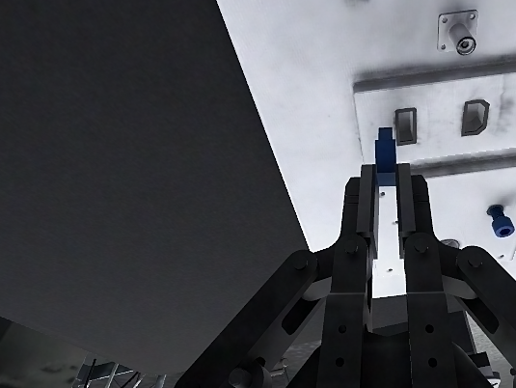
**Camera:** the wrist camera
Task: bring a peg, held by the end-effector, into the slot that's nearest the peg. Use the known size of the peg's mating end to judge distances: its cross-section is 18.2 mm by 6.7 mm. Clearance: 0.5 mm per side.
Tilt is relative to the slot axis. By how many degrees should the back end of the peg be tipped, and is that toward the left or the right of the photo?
7°, toward the right.
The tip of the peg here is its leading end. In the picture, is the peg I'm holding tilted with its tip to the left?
No
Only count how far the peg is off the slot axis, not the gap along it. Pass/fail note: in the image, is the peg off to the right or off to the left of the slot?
Off to the left
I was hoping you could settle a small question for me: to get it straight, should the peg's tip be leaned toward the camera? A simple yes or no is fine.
No
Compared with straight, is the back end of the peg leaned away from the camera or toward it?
Away from the camera
